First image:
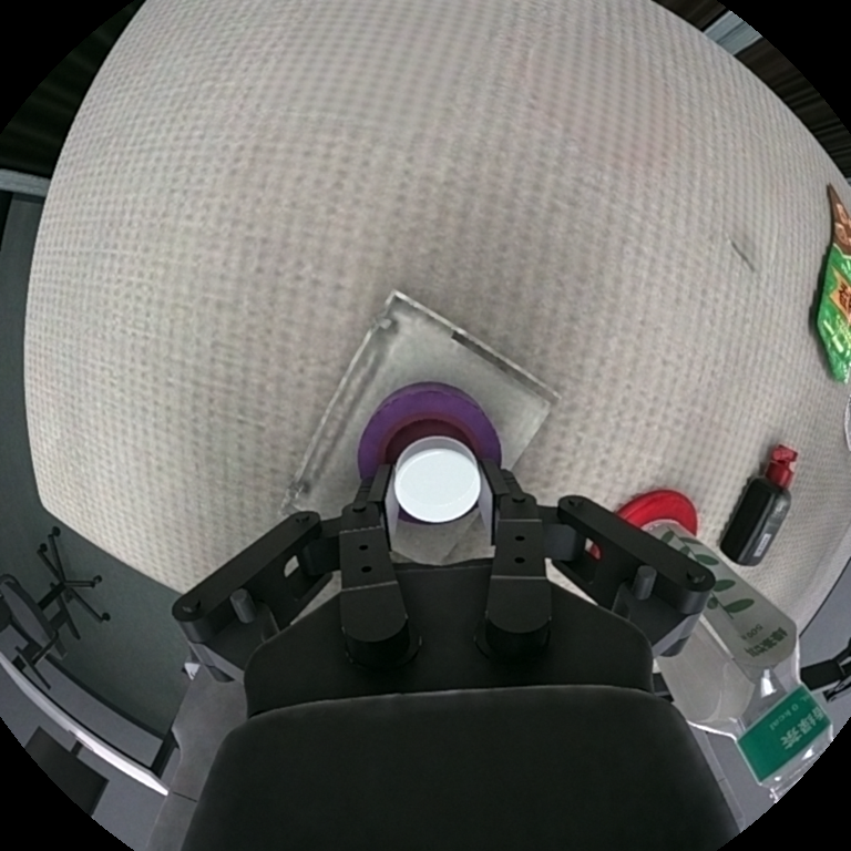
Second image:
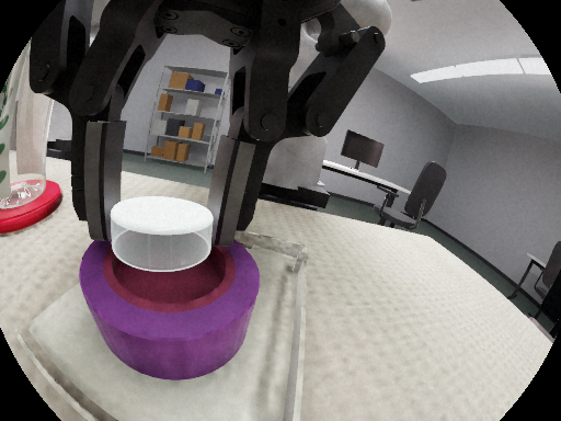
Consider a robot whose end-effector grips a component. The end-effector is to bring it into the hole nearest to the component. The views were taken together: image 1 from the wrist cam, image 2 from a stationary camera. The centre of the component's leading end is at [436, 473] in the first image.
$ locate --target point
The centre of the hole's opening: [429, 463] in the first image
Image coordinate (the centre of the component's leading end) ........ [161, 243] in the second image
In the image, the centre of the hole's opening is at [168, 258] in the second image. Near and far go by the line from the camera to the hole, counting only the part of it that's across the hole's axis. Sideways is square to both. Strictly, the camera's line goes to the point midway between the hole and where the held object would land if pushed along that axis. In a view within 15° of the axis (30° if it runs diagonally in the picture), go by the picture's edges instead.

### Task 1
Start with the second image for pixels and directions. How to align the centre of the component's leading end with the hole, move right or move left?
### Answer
right
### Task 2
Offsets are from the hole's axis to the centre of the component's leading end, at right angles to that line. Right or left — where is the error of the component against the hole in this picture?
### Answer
Left
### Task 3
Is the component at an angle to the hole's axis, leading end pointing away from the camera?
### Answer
no
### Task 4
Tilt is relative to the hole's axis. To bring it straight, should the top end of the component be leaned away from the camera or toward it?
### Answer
Lean it 6 degrees toward the camera.
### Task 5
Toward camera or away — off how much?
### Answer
3.5 mm away from the camera.
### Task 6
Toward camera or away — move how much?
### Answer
3.5 mm toward the camera.
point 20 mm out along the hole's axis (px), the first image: [430, 481]
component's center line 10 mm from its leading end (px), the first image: [437, 485]
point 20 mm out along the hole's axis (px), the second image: [170, 207]
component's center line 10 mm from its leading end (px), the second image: [161, 217]
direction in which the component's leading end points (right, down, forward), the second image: [-0.20, 0.95, 0.23]
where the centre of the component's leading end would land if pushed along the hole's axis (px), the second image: [161, 253]
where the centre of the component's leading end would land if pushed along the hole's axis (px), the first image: [436, 470]
